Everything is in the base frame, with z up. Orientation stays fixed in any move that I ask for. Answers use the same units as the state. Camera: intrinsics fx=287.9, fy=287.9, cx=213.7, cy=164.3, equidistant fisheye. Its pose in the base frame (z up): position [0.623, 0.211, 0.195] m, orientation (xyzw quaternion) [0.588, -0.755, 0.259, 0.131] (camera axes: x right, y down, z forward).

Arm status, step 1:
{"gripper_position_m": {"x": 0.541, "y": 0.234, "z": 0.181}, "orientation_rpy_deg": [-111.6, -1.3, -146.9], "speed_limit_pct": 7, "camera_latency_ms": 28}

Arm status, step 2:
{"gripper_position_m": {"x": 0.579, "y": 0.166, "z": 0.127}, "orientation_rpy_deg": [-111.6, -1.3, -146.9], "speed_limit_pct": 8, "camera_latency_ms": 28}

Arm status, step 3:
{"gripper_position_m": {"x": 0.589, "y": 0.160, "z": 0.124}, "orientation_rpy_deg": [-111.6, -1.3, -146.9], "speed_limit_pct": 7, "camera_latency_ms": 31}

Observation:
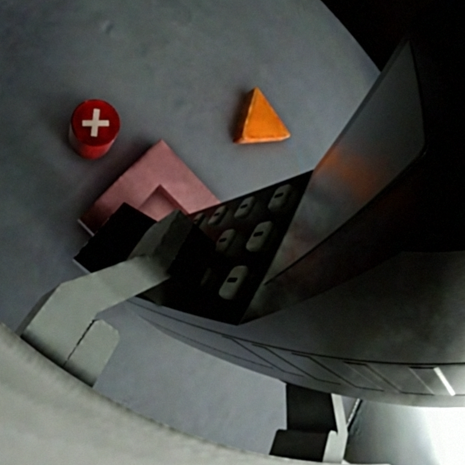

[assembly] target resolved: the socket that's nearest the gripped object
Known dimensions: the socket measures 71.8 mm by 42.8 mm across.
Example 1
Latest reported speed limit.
7%
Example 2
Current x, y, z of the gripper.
{"x": 0.589, "y": 0.160, "z": 0.124}
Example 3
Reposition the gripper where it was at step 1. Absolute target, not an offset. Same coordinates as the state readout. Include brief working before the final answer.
Now at {"x": 0.589, "y": 0.160, "z": 0.124}
Move by {"x": -0.048, "y": 0.074, "z": 0.057}
x: 0.589 - 0.048 = 0.541
y: 0.160 + 0.074 = 0.234
z: 0.124 + 0.057 = 0.181
Final answer: {"x": 0.541, "y": 0.234, "z": 0.181}
